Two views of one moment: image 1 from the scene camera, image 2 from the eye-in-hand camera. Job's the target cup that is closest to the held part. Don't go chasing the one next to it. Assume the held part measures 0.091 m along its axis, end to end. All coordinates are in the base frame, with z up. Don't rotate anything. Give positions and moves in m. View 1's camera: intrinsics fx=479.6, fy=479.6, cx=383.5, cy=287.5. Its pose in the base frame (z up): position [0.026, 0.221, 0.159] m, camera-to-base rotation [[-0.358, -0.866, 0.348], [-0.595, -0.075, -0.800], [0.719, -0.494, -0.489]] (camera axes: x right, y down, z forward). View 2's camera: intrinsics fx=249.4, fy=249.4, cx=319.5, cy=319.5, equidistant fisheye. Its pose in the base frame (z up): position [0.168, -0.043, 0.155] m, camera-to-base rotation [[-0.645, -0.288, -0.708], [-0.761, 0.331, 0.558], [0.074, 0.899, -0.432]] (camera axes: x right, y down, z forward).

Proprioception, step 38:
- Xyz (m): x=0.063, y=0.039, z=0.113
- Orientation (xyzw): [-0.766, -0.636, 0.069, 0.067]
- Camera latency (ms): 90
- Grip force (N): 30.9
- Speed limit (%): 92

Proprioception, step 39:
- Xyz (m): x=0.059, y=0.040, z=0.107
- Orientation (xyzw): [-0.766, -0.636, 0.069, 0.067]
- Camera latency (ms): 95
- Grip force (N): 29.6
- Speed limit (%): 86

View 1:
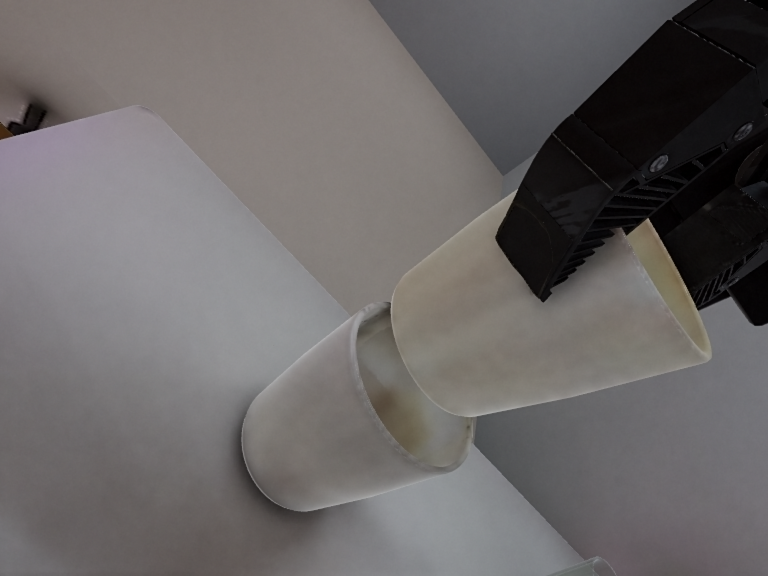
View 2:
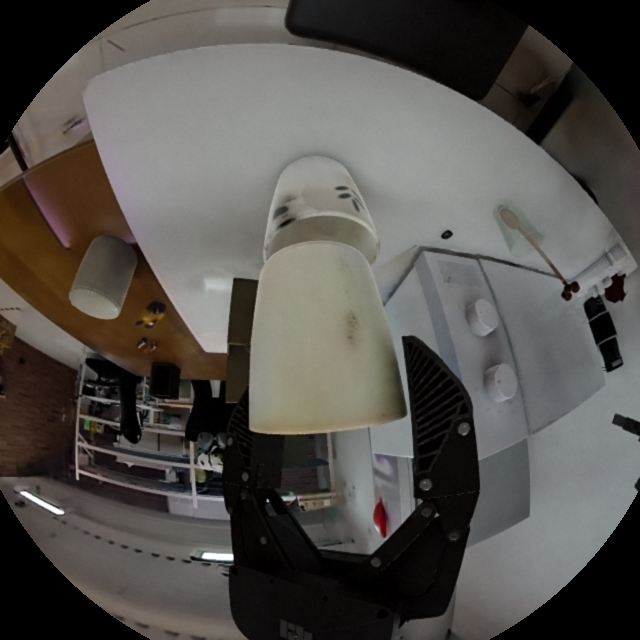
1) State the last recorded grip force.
29.6 N
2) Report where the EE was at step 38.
x=0.063, y=0.039, z=0.113
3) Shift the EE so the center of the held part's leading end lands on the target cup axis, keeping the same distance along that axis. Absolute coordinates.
x=0.049, y=0.040, z=0.107
